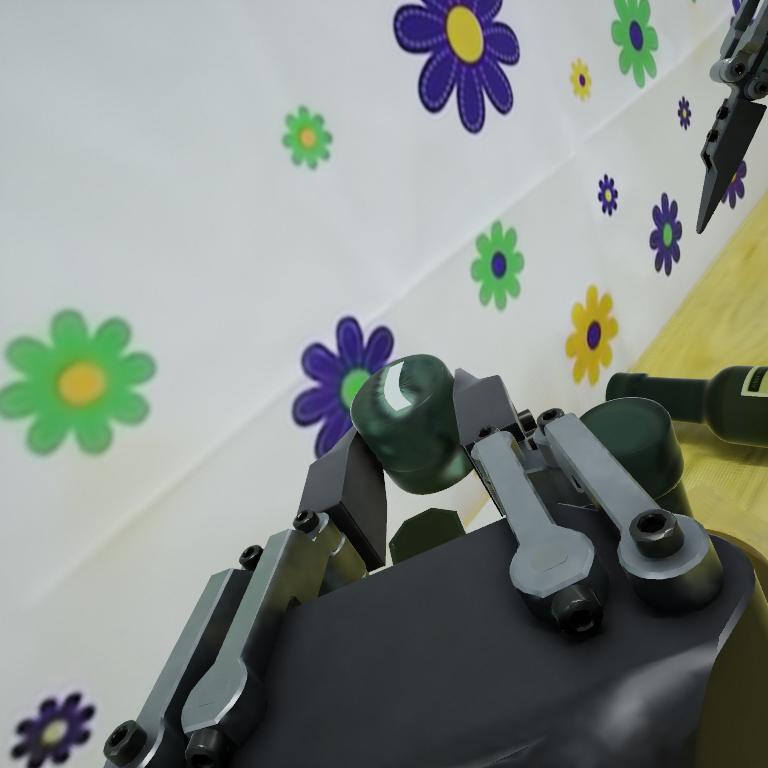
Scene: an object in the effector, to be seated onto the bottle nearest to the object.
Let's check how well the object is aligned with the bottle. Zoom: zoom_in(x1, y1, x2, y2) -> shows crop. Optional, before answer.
zoom_in(290, 360, 570, 640)
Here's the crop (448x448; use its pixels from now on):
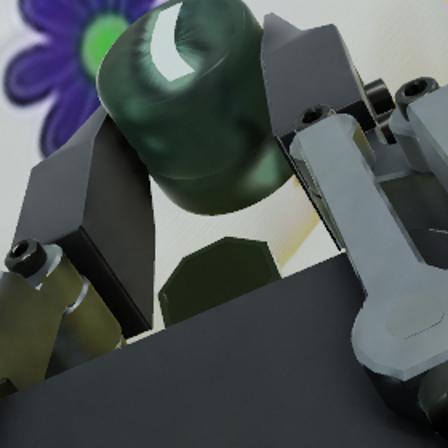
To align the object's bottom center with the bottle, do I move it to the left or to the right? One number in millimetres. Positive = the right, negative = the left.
-16
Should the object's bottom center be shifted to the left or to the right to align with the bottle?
left
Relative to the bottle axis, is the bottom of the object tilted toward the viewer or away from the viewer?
away
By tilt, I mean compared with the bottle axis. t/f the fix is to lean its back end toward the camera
false
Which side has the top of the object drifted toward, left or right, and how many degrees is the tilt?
Left, 5°
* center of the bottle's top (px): (216, 283)
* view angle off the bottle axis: 51°
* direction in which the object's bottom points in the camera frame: [0.48, 0.72, 0.50]
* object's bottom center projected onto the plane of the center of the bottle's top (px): (286, 242)
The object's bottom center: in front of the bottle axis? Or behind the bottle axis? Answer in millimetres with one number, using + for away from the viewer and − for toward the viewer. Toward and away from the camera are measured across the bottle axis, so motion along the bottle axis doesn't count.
1
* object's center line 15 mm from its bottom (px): (203, 98)
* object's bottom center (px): (240, 153)
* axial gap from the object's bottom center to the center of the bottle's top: 23 mm
